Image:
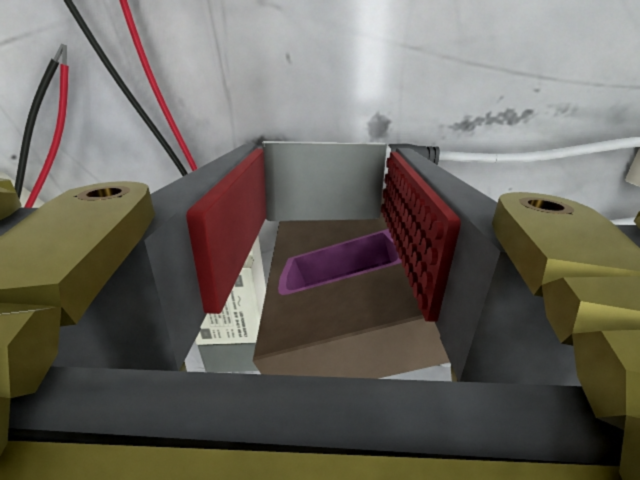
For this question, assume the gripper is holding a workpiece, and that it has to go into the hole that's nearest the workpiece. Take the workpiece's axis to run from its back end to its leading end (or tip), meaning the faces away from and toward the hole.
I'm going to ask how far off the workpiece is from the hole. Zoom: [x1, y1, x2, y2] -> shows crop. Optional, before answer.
[230, 80, 460, 310]
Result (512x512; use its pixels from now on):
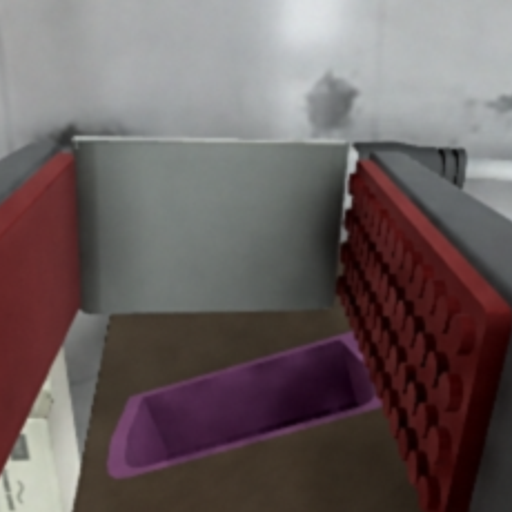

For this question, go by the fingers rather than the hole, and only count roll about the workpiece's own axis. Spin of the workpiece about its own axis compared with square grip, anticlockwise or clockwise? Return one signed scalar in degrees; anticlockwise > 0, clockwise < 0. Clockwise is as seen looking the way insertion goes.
9.2

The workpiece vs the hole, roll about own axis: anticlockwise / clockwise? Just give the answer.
Anticlockwise

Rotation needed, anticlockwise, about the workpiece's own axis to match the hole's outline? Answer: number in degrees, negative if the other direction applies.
-7.7

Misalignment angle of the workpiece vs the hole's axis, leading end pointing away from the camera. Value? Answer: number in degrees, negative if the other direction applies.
-7.4

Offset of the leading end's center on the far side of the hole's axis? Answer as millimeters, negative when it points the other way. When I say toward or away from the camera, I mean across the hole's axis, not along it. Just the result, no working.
-0.5

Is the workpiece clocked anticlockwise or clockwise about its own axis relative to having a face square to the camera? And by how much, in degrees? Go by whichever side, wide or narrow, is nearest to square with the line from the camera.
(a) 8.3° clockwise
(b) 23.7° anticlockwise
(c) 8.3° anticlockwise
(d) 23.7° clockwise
c

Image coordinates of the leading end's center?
(204, 296)

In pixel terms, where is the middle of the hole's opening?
(243, 400)

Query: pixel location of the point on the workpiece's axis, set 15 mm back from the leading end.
(206, 203)

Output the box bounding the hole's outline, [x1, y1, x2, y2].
[124, 339, 373, 467]

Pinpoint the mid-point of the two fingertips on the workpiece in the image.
(212, 229)

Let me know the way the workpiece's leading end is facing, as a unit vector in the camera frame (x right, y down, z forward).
[-0.02, 0.93, 0.36]

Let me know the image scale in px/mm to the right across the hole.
5.6

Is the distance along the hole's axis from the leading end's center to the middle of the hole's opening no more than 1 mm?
No

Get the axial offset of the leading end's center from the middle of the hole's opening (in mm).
22.0

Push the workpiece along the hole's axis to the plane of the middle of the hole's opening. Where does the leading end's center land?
(243, 402)

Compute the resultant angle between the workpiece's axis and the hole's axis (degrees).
21.9
